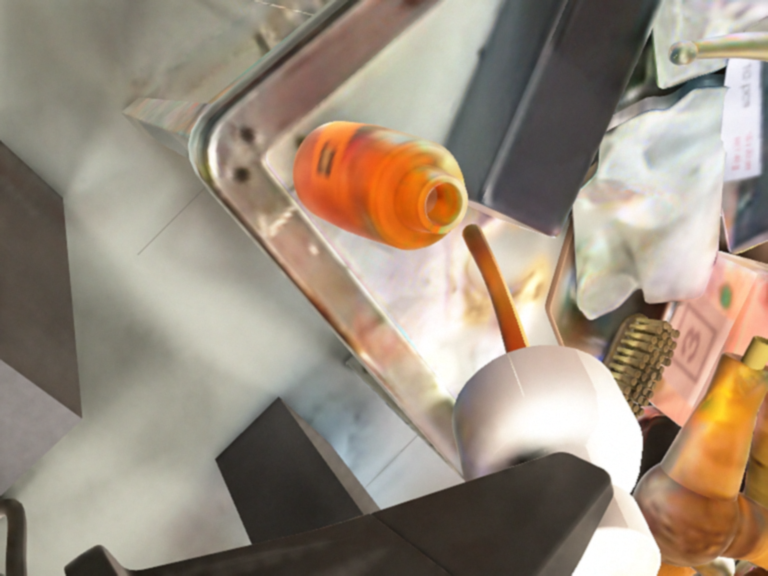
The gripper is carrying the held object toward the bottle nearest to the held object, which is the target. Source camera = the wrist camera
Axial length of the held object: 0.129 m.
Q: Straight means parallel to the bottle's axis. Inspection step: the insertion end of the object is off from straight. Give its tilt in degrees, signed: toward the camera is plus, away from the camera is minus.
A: -17°

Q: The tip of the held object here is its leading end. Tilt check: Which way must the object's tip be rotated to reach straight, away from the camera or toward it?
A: The tip must be rotated 17° toward the camera.

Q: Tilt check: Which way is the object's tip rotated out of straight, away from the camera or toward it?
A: The tip is rotated 17° away from the camera.

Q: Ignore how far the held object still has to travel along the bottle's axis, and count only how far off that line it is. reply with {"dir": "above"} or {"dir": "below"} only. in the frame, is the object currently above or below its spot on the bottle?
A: {"dir": "below"}

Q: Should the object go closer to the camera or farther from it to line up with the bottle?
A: Closer

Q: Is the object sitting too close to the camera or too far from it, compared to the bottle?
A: Too far

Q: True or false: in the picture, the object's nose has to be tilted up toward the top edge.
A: False

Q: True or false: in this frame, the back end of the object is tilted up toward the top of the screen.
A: False
